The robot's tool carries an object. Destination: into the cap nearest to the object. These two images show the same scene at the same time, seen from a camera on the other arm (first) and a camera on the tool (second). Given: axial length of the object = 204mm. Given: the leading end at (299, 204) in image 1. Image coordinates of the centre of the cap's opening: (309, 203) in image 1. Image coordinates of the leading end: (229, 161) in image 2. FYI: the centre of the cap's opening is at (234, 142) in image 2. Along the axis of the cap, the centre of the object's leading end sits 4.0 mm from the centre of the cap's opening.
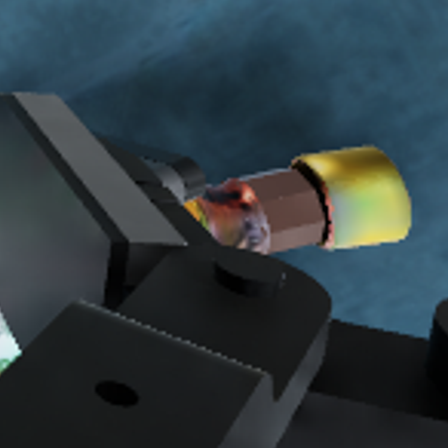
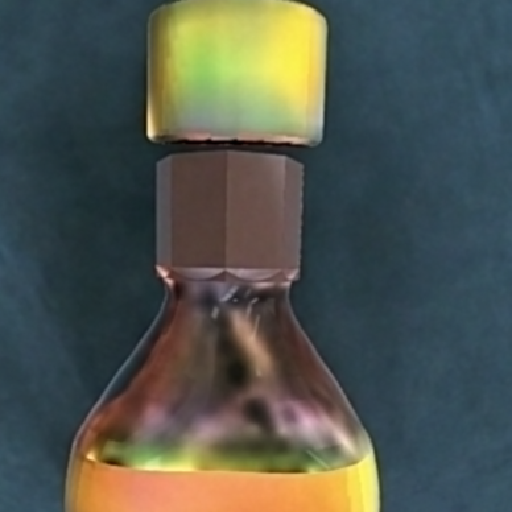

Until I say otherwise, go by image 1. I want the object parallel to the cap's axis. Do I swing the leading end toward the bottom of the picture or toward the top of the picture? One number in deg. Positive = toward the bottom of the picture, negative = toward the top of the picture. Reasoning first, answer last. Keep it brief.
Leading end at (299, 204)
30 mm back along its center line: (220, 222)
If it were straight, that would be at (214, 216)
The difference has a component of 6.8 px toward the bottom of the picture
At about 2.98 px/mm, that's 6.8 / 2.98 = 2.3 mm
Its rear end leans asin(2.3 / 30) = 4° that way, so its leading end points toward the top of the picture
=> 4
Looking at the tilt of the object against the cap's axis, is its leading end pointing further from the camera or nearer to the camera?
further
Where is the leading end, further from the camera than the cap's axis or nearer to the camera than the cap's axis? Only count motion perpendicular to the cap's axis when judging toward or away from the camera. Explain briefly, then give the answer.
Image 1: leading end at (299, 204), cap at (309, 203)
Image 2: leading end at (229, 161), cap at (234, 142)
Let g be the gap along the axis, d the offset away from image 1's camera, and s the offset downward in image 1
s ≈ 0.1 mm
In image 1 it looks 3.0 mm out along the axis: 0.93 g + 0.37 d = 3.0
In image 2 it looks -0.9 mm across the axis (right is positive): 0.49 d + 0.87 s = -0.9
Solving: g = 4.0 mm, d = -2.0 mm
=> nearer
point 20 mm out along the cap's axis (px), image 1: (251, 210)
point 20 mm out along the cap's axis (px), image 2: (232, 239)
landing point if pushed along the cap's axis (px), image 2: (230, 141)
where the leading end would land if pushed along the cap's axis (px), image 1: (311, 203)
